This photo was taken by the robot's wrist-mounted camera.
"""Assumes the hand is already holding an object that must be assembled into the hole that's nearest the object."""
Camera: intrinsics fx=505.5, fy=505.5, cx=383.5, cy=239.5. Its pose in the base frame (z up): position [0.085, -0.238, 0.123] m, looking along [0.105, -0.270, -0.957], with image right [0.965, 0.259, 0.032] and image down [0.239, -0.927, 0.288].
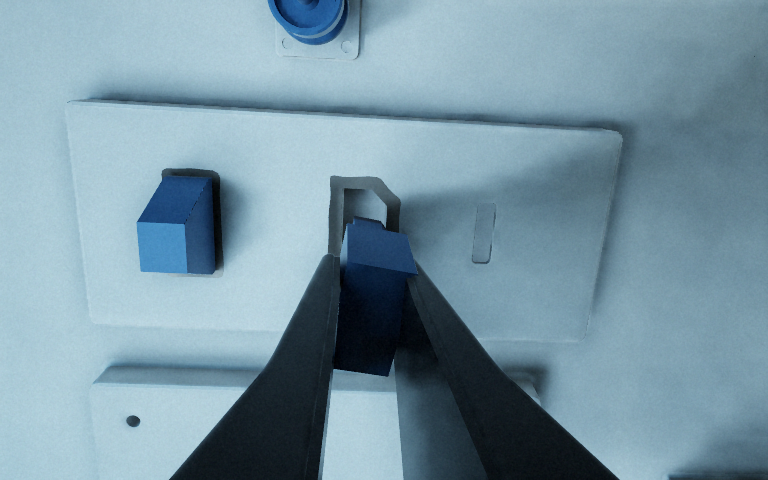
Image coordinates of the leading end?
[363, 254]

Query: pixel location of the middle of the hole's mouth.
[363, 230]

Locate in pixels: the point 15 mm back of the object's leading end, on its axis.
[366, 288]

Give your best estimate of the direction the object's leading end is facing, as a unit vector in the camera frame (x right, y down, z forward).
[-0.07, -0.41, 0.91]

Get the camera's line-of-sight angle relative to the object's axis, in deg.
26°

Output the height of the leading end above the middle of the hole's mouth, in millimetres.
4 mm

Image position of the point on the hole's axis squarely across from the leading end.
[363, 235]

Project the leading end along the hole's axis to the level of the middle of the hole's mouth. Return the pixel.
[363, 248]

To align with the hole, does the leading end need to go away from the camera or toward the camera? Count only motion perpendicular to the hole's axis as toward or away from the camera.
toward

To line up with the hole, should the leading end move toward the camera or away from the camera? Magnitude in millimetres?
toward, 4 mm

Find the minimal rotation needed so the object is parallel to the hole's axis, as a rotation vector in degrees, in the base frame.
[-6, -4, 0]

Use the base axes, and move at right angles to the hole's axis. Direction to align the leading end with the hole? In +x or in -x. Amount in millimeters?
-x, 1 mm

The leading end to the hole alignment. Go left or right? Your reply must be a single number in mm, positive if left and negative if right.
0

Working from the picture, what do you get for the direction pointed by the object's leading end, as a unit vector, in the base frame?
[-0.07, 0.11, -0.99]

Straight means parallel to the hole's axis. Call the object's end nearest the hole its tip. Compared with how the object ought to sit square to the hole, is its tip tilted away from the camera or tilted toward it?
Toward it

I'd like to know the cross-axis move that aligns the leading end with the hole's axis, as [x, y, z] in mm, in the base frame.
[-1.1, 4.0, 0.0]

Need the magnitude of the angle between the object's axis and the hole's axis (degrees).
8°
